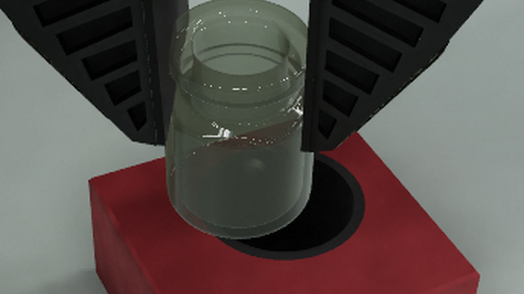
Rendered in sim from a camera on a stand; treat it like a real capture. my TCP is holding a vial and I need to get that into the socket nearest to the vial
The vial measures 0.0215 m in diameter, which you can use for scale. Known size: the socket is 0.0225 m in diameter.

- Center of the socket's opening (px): (282, 199)
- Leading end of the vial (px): (239, 186)
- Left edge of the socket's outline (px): (208, 196)
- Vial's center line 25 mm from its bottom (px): (240, 62)
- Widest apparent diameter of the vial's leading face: 143 px
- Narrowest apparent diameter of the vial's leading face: 104 px
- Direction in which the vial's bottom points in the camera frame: [-0.11, 0.70, 0.70]
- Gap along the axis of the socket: 4.0 mm
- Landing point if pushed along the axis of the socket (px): (239, 205)
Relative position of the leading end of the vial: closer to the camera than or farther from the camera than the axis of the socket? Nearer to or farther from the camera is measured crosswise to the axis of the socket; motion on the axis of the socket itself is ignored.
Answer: Closer
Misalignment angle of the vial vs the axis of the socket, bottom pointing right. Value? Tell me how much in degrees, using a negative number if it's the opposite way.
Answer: 1
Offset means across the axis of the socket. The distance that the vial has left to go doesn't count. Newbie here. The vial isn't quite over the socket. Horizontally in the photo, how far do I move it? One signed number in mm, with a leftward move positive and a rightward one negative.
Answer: -6.5 mm
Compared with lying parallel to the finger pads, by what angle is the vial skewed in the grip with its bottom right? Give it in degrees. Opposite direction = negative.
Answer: -1
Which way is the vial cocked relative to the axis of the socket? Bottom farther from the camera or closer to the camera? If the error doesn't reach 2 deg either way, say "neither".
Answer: Farther
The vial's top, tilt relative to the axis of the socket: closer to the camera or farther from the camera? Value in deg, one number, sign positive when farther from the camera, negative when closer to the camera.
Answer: -5
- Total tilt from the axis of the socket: 5 deg
